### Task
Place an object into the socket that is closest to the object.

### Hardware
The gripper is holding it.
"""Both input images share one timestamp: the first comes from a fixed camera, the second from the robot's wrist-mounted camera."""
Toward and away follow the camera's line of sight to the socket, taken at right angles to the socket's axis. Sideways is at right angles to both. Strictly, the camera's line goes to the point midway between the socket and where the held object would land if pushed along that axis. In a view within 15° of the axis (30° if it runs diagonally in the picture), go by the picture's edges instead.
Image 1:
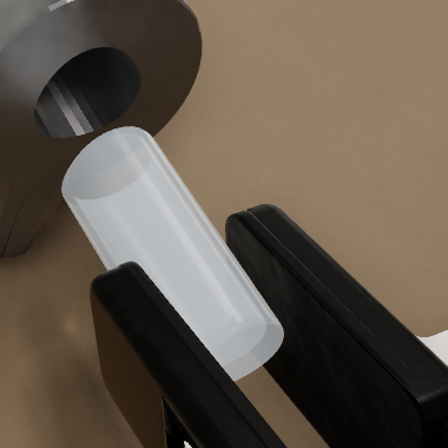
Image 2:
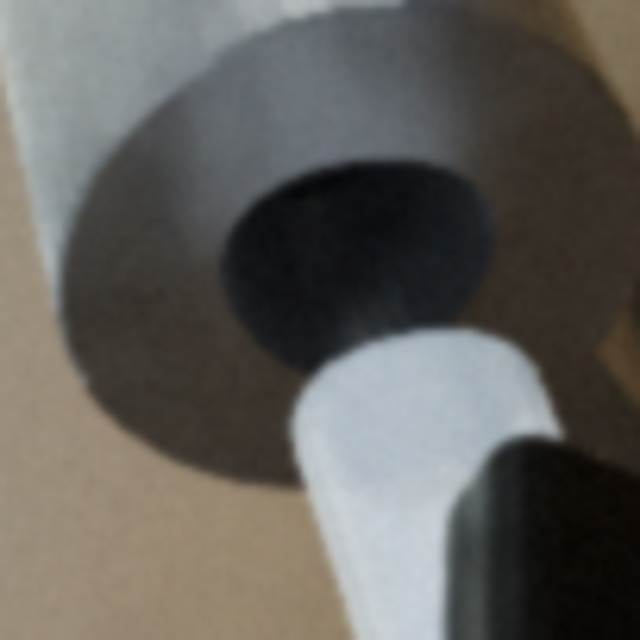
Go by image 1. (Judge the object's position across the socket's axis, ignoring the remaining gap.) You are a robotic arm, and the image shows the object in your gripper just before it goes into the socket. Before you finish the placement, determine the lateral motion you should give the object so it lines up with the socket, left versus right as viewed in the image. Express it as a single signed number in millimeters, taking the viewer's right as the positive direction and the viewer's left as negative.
+2.8 mm
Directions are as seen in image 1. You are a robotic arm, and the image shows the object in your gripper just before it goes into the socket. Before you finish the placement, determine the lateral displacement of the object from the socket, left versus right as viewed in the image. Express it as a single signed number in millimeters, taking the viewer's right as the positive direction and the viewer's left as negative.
-2.8 mm
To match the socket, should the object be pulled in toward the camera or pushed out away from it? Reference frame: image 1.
Pulled in
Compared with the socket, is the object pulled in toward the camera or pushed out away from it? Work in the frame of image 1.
Pushed out
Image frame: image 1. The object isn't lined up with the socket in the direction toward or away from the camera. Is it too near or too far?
Too far
